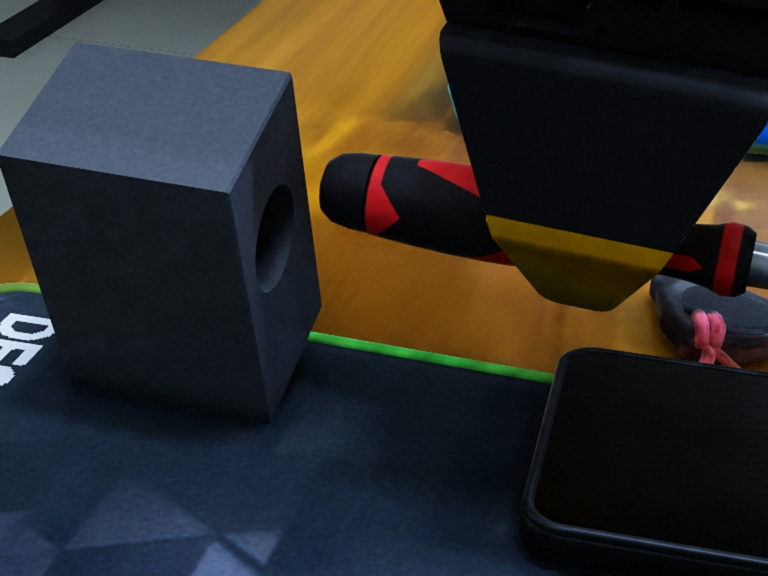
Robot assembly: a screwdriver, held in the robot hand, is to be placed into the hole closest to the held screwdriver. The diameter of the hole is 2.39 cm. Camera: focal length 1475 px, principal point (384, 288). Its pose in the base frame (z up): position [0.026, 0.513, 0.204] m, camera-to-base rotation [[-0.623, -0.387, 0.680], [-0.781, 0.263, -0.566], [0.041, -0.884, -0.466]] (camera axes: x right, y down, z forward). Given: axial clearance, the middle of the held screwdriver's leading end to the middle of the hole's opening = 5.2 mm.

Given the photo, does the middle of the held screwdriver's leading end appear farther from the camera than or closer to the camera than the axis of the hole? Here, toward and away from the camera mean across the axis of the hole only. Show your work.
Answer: Leading end at (322, 184), hole at (275, 238)
Gap along the axis ≈ 5.2 mm
Pushed straight in, it lands at (300, 181)
Its miss has a component of 15.9 px farther from the camera
Scale that way ≈ 1.39 px/mm
Offset = 15.9 / 1.39 = 11.4 mm
So: Farther

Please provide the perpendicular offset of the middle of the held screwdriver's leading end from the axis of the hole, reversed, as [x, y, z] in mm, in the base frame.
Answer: [-9.2, 13.3, -7.0]

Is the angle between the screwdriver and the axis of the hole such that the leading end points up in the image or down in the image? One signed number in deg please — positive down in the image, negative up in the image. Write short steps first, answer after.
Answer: Leading end at (322, 184)
50 mm back along its center line: (541, 225)
If it were straight, that would be at (542, 219)
The difference has a component of 5.9 px down in the image
At about 4.64 px/mm, that's 5.9 / 4.64 = 1.3 mm
Its rear end leans asin(1.3 / 50) = 1° that way, so its leading end points up in the image
So: -1

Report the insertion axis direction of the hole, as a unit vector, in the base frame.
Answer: [0.82, 0.57, 0.00]
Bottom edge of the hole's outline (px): (266, 292)
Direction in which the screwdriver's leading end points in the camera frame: [-0.95, -0.19, 0.23]
